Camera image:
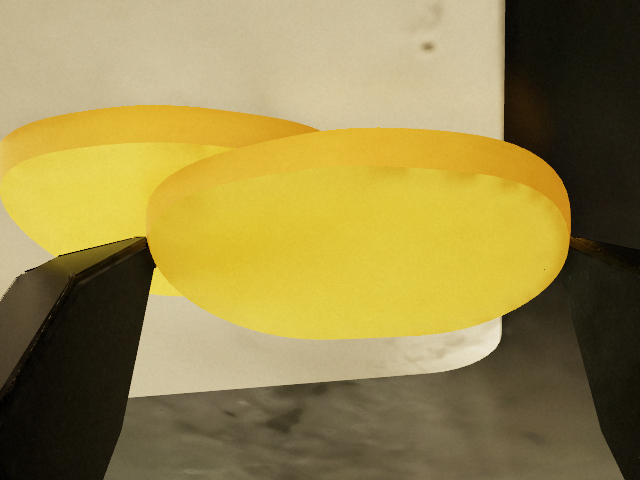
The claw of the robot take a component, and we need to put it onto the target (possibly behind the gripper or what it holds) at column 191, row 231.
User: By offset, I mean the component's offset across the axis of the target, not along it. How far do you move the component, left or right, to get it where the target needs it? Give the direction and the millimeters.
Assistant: 29.0 mm left
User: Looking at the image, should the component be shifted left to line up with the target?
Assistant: Yes
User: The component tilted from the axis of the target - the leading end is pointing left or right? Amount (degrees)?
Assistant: Left, 1°
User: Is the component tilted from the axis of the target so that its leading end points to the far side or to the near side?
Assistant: Far side
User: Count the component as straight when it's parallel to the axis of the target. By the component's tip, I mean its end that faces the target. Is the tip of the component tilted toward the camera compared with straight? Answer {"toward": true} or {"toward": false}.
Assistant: {"toward": false}
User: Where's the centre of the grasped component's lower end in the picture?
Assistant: (356, 240)
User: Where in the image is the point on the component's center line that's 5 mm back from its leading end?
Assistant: (357, 263)
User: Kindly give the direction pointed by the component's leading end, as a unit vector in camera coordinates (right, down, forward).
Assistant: [0.00, -0.78, 0.62]
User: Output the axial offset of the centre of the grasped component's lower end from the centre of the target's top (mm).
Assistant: 1.1 mm
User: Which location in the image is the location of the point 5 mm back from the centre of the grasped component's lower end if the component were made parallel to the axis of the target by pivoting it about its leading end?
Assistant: (357, 263)
